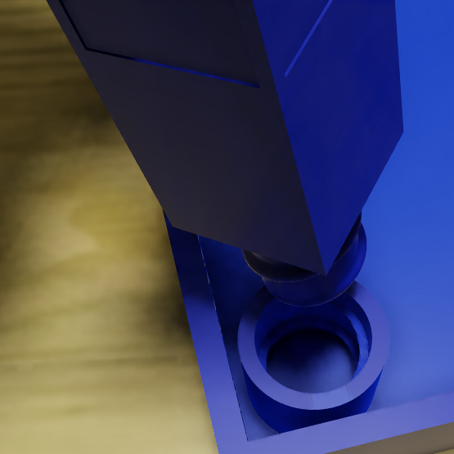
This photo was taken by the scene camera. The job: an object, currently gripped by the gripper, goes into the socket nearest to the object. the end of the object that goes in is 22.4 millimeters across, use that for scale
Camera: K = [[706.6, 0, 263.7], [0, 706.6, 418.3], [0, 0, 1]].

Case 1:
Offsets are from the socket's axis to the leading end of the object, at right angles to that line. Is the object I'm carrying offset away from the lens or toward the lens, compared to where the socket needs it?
It's offset away from the lens.
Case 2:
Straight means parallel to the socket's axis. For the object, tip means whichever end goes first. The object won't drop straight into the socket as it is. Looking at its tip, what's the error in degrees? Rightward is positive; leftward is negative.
+11°
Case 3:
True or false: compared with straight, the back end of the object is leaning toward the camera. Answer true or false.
false
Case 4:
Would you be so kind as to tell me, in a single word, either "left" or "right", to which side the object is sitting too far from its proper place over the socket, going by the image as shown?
left
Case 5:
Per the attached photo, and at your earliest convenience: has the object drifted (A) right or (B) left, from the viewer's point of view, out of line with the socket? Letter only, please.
B
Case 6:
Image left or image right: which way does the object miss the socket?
Image left
